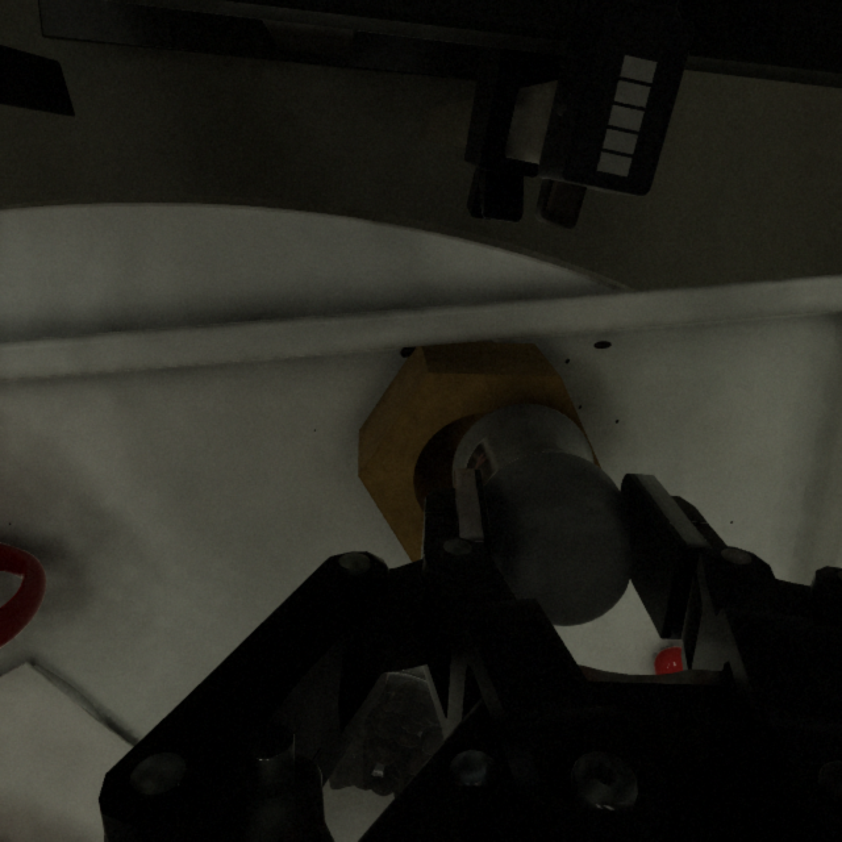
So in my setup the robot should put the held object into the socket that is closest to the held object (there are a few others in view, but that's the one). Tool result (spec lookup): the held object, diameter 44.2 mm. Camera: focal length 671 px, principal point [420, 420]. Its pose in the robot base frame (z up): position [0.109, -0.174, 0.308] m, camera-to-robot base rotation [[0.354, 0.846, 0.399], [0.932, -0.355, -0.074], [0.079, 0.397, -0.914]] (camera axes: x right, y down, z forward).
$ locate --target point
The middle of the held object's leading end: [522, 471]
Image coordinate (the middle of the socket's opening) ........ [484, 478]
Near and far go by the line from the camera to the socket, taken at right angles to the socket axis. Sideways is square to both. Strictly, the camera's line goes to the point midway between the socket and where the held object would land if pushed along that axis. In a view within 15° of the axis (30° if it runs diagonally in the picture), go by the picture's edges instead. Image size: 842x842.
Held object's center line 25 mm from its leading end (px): [535, 498]
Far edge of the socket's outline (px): [507, 533]
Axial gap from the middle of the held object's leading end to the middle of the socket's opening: 6.3 mm
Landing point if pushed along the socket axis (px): [517, 462]
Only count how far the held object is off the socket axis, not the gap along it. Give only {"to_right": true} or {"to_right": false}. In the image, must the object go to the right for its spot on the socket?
{"to_right": false}
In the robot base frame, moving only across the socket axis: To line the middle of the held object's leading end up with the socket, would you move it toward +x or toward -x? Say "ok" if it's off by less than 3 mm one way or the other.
ok
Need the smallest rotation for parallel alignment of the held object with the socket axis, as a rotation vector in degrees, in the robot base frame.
[-1, 11, 0]
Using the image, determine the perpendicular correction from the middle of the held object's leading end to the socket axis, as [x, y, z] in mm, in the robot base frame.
[1.2, -11.9, 0.0]
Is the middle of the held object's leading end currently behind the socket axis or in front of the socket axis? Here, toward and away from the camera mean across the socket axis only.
In front
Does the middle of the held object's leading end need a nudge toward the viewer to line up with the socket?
No
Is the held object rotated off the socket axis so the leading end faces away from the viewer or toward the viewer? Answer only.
Away
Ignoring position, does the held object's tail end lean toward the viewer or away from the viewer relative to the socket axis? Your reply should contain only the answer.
Toward
